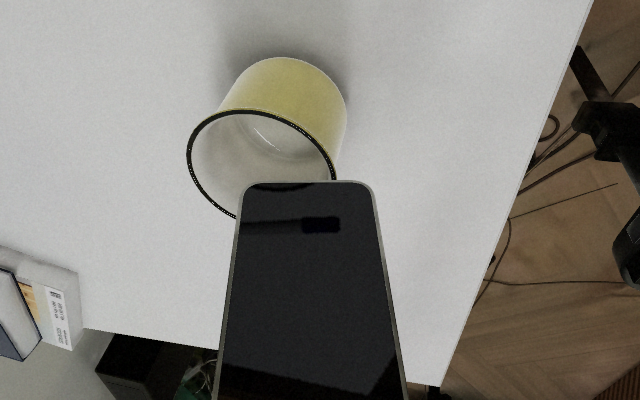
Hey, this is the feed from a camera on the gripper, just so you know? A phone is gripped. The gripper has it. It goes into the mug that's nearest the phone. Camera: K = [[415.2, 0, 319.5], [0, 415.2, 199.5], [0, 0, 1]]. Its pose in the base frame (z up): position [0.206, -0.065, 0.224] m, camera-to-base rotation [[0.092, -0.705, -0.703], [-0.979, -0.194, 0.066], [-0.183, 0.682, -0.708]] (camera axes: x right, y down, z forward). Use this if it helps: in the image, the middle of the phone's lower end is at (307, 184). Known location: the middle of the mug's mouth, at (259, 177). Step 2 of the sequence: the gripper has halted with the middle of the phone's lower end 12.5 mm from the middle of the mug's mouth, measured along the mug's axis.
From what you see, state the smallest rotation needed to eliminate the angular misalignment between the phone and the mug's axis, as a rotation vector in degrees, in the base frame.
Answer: [-13, 2, 0]
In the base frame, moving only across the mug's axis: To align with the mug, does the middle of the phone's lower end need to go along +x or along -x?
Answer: -x
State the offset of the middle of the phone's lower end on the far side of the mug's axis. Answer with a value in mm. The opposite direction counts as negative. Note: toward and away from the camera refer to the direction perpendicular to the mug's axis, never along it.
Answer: -21
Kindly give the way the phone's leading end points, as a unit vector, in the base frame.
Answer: [0.04, 0.22, -0.97]
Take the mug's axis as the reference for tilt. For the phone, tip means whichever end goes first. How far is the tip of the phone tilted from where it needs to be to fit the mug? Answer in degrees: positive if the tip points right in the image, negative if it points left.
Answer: -13°
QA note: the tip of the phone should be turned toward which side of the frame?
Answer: Right
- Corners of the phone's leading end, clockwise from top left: (253, 179), (360, 179), (359, 189), (254, 189)
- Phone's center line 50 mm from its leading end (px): (308, 256)
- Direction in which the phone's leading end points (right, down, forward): [-0.03, -0.73, 0.68]
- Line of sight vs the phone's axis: 45 deg
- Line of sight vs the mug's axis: 45 deg
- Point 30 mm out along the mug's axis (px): (244, 211)
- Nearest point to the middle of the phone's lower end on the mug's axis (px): (253, 191)
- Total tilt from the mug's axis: 13 deg
